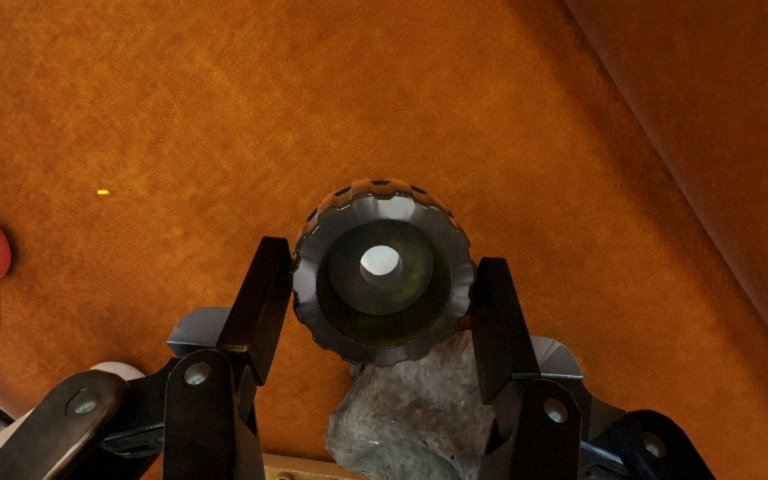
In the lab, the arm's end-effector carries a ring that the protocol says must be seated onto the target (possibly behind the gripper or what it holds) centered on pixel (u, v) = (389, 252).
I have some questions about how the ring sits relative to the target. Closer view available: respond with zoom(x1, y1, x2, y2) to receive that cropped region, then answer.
zoom(310, 160, 560, 410)
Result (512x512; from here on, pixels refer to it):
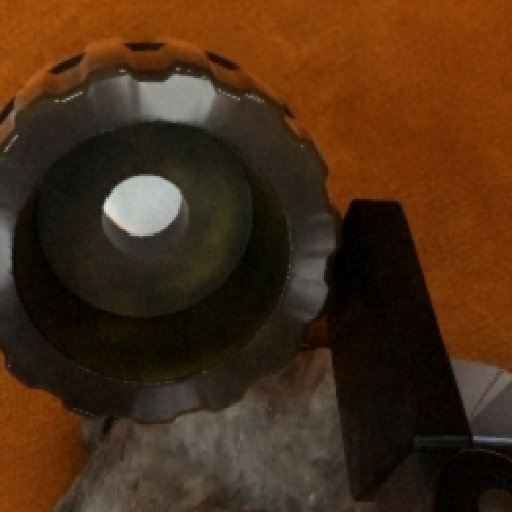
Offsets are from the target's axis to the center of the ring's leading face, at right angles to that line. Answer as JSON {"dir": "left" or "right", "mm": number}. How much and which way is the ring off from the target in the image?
{"dir": "left", "mm": 3.4}
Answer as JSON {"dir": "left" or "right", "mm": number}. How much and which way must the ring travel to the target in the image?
{"dir": "right", "mm": 3.4}
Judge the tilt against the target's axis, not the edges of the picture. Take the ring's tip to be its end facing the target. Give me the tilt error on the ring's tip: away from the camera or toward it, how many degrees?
Away from the camera, 7°
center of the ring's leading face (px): (141, 197)
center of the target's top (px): (161, 189)
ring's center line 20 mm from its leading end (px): (148, 232)
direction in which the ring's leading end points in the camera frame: [-0.07, -0.24, 0.97]
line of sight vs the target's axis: 21 degrees
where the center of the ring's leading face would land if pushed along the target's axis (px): (146, 183)
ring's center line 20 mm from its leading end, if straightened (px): (126, 239)
